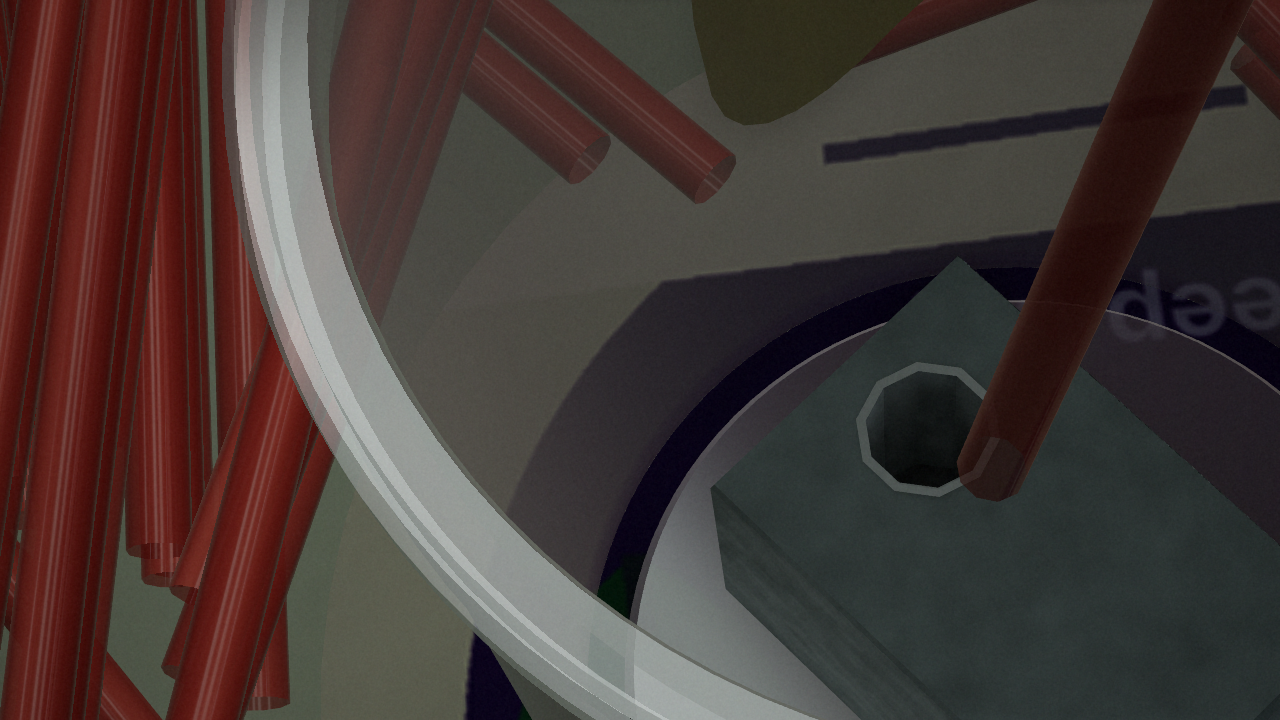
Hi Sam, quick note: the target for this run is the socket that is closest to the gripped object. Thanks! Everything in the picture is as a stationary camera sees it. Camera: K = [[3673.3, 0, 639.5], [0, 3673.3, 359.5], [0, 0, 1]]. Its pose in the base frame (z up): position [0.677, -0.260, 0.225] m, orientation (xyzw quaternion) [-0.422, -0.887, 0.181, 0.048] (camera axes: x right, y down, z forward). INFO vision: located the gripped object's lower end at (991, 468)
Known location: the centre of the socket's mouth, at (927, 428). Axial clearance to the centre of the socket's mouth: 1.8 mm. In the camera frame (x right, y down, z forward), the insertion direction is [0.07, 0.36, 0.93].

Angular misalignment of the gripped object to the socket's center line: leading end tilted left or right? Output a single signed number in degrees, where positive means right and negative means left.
-8.4

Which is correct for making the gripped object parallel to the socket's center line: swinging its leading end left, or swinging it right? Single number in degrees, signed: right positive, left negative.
8.4

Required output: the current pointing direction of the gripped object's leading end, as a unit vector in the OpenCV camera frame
[-0.08, 0.40, 0.91]

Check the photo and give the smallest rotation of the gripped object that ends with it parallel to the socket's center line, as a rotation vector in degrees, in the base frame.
[5, 7, 0]

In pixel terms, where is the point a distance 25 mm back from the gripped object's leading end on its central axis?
(1050, 338)

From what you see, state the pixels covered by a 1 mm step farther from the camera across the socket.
11.9

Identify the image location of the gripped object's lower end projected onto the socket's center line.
(928, 421)

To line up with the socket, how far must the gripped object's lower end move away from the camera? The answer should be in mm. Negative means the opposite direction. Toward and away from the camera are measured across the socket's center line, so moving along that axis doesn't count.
4

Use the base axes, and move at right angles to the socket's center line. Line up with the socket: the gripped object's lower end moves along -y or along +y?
-y

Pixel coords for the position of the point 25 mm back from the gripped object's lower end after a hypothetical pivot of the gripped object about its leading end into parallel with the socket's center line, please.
(999, 352)

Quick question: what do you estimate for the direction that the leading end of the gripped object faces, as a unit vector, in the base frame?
[0.13, -0.09, -0.99]

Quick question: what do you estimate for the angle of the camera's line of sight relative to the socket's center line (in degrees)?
20.1

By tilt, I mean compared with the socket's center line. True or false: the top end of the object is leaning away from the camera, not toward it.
True

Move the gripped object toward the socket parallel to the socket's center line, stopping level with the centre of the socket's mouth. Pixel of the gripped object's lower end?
(991, 476)
